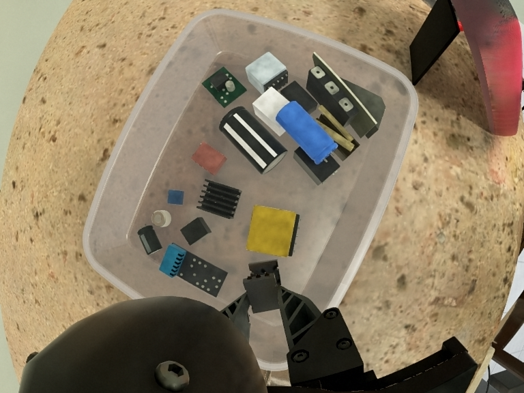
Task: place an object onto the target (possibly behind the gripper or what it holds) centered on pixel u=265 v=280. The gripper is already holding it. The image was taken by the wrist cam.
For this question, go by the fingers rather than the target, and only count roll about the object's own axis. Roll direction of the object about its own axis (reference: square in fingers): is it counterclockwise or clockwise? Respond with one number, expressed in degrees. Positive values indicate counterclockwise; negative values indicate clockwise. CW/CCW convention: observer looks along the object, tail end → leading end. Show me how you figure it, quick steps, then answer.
Across its leading end, its midline runs from (248, 294) to (278, 288)
Square in the fingers, that would run from (248, 295) to (278, 288)
So it's rolled about 2° clockwise
Answer: -2

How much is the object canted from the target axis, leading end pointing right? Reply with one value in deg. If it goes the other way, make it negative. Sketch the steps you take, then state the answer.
Leading end at (263, 291)
10 mm back along its center line: (263, 301)
If it were straight, that would be at (261, 297)
The difference has a component of 2.4 px right
At about 1.66 px/mm, that's 2.4 / 1.66 = 1.4 mm
Its tail end leans asin(1.4 / 10) = 8° that way, so its leading end points left
Answer: -8

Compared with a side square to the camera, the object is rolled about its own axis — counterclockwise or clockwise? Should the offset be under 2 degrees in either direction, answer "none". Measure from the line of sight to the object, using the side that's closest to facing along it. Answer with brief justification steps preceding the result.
Across its leading end, its midline runs from (248, 294) to (278, 288)
Square to the camera, that would run from (247, 291) to (278, 291)
So it's rolled about 13° counterclockwise
Answer: counterclockwise

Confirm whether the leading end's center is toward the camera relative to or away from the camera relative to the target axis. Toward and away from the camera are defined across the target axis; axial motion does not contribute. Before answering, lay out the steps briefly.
Leading end at (263, 291), target at (265, 280)
Gap along the axis ≈ 8.6 mm
Pushed straight on, it lands at (264, 287)
Its miss has a component of 7.4 px away from the camera
Scale that way ≈ 1.4 px/mm
Offset = 7.4 / 1.4 = 5.3 mm
Answer: away

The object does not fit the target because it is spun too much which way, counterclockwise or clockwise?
counterclockwise

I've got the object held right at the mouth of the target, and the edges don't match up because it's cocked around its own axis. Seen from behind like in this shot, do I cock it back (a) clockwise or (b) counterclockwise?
a

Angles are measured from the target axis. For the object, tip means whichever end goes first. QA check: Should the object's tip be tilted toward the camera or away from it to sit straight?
The tip should be tilted 14° away from the camera.

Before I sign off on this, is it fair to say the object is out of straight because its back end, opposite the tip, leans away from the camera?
Yes

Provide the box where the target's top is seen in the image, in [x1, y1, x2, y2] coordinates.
[248, 260, 283, 299]

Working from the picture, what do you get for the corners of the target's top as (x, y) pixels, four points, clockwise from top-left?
(248, 264), (277, 260), (283, 296), (254, 299)

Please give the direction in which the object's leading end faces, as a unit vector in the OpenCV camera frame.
[0.00, -0.21, 0.98]

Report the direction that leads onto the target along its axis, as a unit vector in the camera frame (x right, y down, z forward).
[0.08, 0.06, 0.99]

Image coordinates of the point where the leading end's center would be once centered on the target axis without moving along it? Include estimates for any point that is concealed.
(264, 284)
